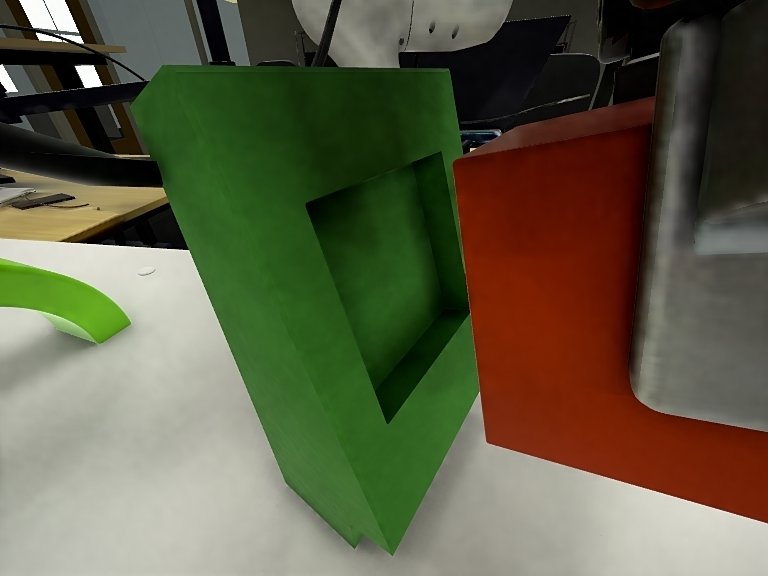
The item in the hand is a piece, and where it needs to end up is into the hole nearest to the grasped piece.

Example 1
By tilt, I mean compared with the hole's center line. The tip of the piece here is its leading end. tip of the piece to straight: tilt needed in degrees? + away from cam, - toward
+8°
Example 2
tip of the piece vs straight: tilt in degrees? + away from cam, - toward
-8°
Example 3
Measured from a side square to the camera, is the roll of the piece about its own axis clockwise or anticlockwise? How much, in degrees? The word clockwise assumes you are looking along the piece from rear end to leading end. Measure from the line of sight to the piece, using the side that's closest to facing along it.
anticlockwise, 25°
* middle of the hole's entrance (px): (416, 275)
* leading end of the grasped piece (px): (501, 266)
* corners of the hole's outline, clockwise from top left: (304, 203), (441, 150), (471, 311), (387, 425)
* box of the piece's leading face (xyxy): [450, 126, 521, 444]
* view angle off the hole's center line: 57°
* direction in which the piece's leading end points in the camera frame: [-0.86, -0.04, 0.52]
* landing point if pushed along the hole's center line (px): (416, 266)
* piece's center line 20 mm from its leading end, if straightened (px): (615, 265)
